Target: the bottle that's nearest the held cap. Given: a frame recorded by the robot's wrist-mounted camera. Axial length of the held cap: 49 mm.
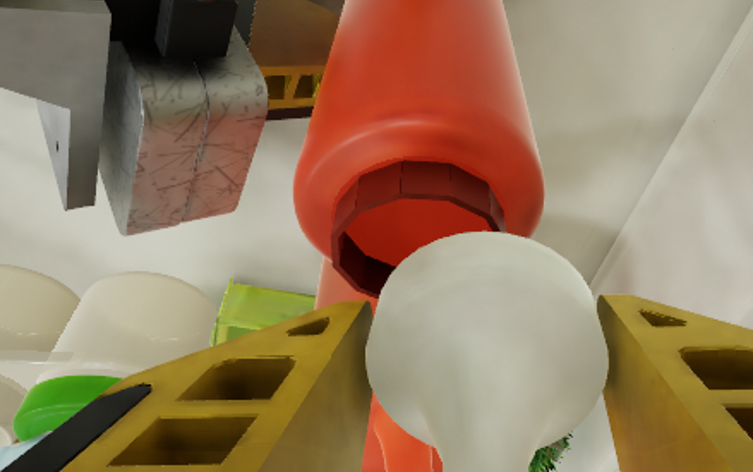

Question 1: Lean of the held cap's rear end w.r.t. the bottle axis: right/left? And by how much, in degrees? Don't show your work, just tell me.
Left, 5 degrees

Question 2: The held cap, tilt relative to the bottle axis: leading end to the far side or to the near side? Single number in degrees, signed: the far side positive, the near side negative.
+18

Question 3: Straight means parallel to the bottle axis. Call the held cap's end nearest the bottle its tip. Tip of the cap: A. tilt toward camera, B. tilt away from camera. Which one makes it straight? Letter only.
A

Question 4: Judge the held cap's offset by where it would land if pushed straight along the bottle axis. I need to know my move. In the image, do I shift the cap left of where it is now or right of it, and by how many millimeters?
Left of it, 12.1 mm

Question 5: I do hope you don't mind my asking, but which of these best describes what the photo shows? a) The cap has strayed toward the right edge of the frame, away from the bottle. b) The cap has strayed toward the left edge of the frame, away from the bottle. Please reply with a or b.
a

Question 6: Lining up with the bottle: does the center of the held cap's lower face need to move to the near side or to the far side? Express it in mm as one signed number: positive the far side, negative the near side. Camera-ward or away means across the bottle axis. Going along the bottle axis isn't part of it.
-5.4

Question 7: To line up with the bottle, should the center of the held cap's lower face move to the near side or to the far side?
Near side

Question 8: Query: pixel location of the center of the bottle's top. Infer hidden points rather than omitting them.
(419, 256)

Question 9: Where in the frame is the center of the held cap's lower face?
(485, 321)

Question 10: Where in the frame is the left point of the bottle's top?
(330, 260)

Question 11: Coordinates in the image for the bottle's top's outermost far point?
(424, 307)

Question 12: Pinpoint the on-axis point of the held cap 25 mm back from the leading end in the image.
(485, 445)

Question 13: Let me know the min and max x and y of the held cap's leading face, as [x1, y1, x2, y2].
[377, 227, 595, 403]

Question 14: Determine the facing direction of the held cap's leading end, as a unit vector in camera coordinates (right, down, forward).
[0.04, -0.36, 0.93]

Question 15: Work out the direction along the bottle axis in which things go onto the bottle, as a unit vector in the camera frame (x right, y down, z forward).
[-0.05, -0.62, 0.78]

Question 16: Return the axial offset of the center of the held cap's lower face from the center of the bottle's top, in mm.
11.4 mm

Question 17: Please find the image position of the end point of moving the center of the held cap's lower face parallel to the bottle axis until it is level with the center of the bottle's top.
(480, 270)

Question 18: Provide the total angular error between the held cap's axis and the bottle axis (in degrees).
18 degrees
